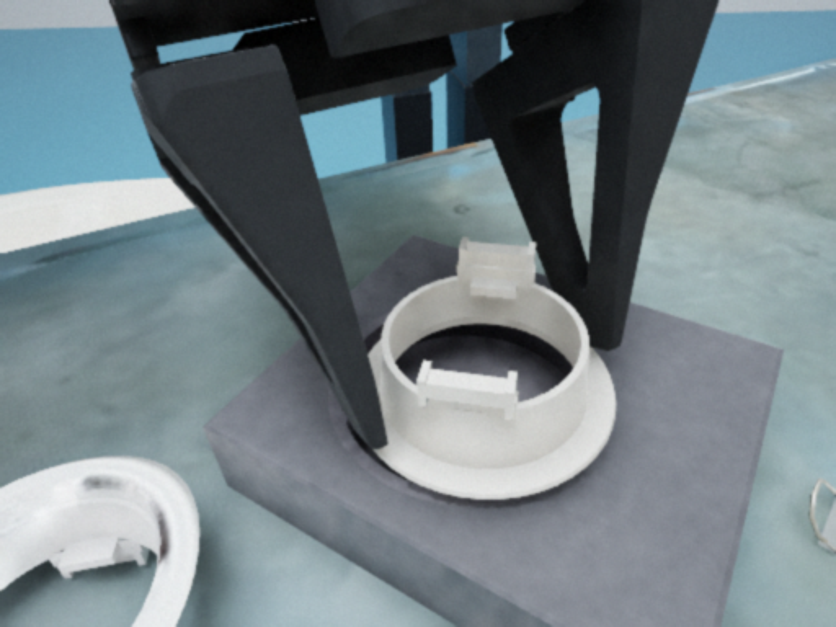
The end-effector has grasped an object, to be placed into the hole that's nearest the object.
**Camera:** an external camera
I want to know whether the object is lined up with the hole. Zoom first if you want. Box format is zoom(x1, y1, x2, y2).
zoom(180, 147, 660, 627)
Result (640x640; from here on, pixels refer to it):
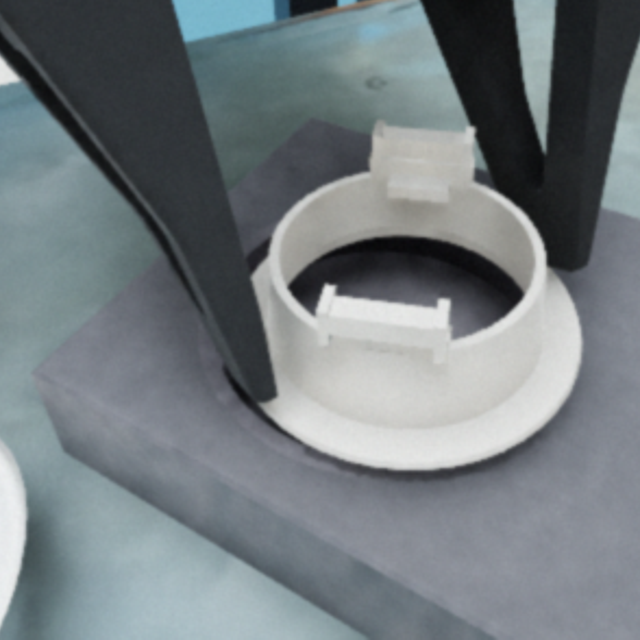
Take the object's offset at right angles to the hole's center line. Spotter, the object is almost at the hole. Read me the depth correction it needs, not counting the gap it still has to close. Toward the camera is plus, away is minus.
-5 mm
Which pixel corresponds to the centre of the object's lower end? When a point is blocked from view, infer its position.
[403, 323]
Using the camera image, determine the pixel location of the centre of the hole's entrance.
[383, 313]
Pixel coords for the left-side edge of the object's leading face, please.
[235, 317]
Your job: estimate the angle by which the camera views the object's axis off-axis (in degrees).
43.1°
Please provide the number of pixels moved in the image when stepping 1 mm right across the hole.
5.3
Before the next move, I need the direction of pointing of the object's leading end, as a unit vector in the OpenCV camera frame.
[0.05, 0.77, 0.64]
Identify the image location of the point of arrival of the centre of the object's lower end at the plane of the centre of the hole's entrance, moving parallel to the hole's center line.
[402, 334]
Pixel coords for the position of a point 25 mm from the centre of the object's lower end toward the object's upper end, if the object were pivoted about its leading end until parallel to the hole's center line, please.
[408, 218]
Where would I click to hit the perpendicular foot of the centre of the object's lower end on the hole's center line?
[383, 302]
